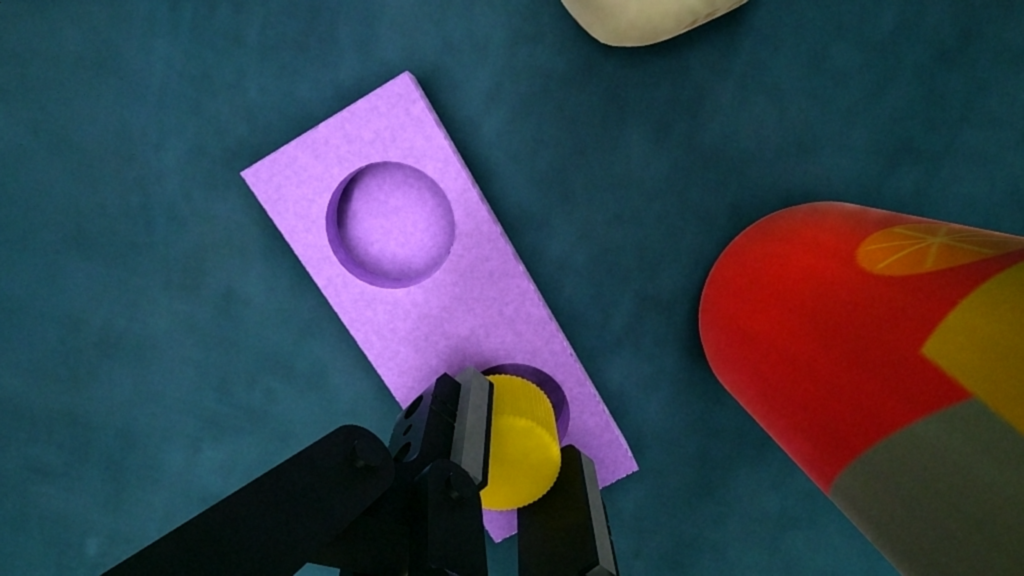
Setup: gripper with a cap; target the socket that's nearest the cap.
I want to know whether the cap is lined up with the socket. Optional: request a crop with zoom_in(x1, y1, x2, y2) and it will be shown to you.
zoom_in(370, 290, 630, 550)
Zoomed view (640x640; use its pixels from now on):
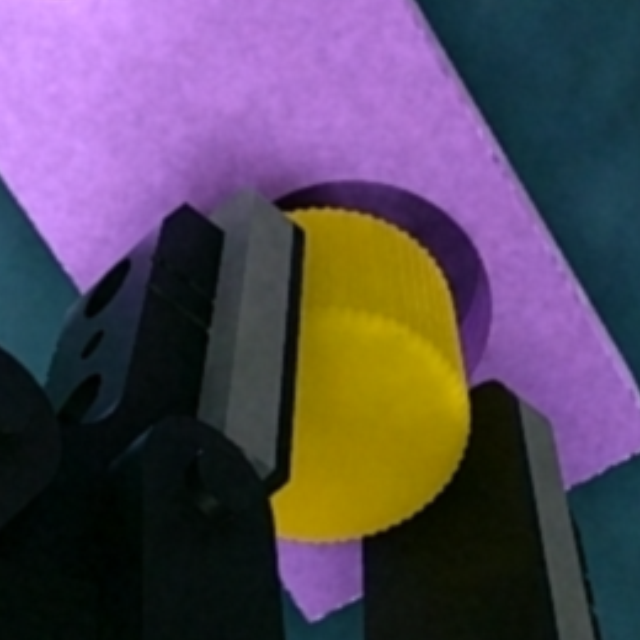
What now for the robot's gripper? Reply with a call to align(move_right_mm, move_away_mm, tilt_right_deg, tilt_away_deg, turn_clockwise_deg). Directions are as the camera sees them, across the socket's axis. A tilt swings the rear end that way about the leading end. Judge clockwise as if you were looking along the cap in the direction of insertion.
align(3.4, 1.2, 1, -9, 0)
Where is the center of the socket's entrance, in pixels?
[349, 314]
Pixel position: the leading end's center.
[319, 320]
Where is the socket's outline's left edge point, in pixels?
[205, 325]
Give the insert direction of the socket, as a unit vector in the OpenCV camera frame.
[-0.05, -0.26, 0.96]
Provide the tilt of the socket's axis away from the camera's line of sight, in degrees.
28°
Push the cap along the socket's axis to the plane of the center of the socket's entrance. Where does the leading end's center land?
[318, 307]
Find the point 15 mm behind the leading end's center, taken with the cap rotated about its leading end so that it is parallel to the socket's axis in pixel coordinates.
[323, 392]
